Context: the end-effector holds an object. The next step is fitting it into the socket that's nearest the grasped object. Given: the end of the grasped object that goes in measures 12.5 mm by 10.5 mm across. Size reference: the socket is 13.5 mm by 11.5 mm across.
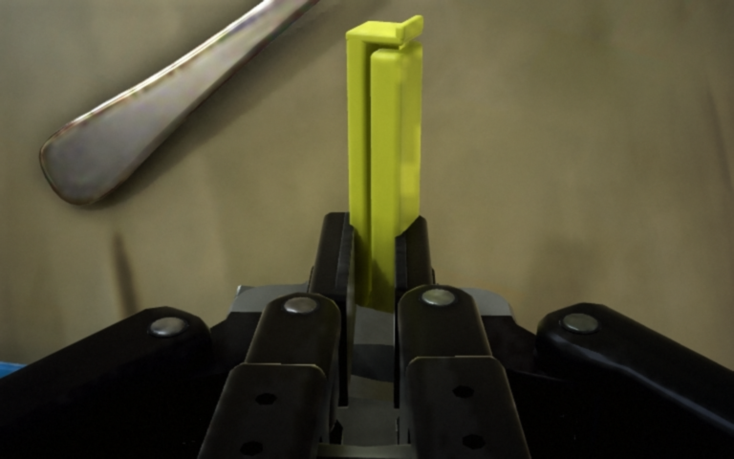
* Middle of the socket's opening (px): (376, 361)
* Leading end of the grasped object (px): (383, 301)
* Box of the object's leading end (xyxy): [351, 286, 415, 319]
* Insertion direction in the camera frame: [-0.12, 0.90, 0.42]
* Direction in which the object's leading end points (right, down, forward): [0.01, 0.91, 0.42]
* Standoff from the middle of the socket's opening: 14 mm
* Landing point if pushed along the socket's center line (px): (375, 359)
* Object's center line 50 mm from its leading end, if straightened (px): (420, 55)
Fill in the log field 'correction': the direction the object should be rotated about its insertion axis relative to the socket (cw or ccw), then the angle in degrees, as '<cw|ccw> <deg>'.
ccw 21
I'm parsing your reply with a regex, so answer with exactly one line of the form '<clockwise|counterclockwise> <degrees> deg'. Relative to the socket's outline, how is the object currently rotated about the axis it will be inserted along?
clockwise 21 deg
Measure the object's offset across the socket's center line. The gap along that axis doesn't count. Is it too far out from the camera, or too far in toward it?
Too far out from the camera, 1 mm.
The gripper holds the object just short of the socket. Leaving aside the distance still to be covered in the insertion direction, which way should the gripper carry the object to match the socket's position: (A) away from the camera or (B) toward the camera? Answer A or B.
B
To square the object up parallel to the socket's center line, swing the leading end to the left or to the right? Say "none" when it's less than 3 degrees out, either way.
Left
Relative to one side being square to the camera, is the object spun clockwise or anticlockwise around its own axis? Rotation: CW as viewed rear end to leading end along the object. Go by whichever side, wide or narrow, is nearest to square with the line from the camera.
Clockwise
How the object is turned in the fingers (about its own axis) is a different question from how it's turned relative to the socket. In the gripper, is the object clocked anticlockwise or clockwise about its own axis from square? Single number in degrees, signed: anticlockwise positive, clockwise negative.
-20
